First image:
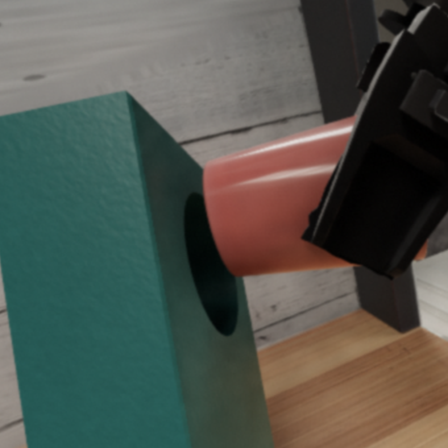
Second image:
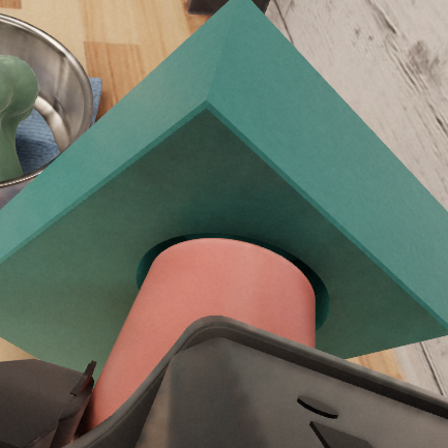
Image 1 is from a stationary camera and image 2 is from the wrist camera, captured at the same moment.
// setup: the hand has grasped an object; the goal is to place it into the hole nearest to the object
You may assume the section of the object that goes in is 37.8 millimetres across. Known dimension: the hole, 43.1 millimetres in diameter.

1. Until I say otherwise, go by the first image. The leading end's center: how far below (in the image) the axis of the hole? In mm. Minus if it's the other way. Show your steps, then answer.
Leading end at [224, 220], hole at [214, 265]
Gap along the axis ≈ 7.4 mm
Pushed straight in, it lands at [198, 225]
Its miss has a component of 42.0 px up in the image
Scale that way ≈ 3.51 px/mm
Offset = 42.0 / 3.51 = 12.0 mm
Answer: -12.0
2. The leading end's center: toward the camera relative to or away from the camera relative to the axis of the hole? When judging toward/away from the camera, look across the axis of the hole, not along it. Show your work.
The first image: leading end at [224, 220], hole at [214, 265]
The second image: leading end at [229, 290], hole at [228, 297]
Let g be the gap along the axis, d the offset away from the first image's camera, and s the offset downward in the first image
s ≈ -12.0 mm
In the first image it looks 5.4 mm out along the axis: 0.96 g + 0.27 d + 0.01 s = 5.4
In the second image it looks -0.1 mm across the axis (right is positive): 0.9 d - 0.43 s = -0.1
Solving: g = 7.4 mm, d = -5.8 mm
Answer: Toward
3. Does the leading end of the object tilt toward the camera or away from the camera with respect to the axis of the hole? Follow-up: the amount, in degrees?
0°
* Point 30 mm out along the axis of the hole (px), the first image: [313, 245]
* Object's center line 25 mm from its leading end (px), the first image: [311, 203]
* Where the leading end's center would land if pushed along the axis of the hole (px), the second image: [236, 261]
